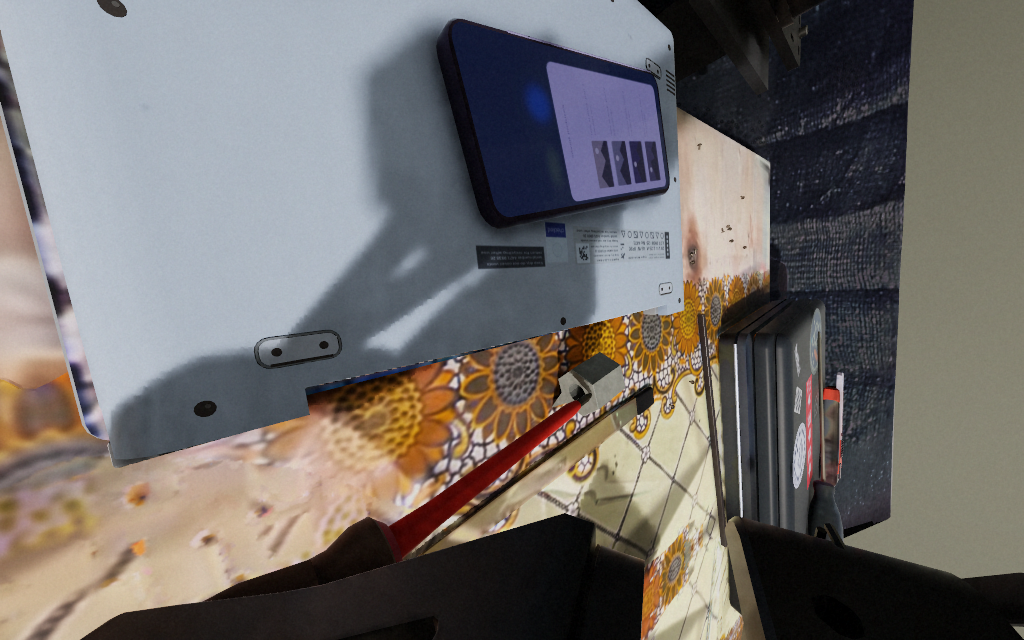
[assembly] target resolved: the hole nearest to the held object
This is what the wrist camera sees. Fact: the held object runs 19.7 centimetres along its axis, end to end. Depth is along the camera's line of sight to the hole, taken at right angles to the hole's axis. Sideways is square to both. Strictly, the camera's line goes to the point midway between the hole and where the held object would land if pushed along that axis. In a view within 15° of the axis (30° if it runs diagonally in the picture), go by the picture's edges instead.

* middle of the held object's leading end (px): [591, 393]
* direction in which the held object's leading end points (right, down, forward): [0.69, -0.19, 0.69]
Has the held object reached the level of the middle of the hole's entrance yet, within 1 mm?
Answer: yes
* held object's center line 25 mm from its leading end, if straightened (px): [559, 417]
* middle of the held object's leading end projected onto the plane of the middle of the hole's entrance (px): [592, 393]
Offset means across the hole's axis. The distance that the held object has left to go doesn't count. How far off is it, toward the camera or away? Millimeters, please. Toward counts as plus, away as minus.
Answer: +9.6 mm
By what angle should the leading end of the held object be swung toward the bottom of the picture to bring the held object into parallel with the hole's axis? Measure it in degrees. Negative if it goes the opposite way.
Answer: -1
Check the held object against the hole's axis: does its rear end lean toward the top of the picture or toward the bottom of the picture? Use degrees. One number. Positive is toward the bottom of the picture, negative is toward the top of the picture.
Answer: -1
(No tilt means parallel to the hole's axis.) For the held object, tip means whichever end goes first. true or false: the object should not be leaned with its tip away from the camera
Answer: true
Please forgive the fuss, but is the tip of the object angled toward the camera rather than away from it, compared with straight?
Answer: No
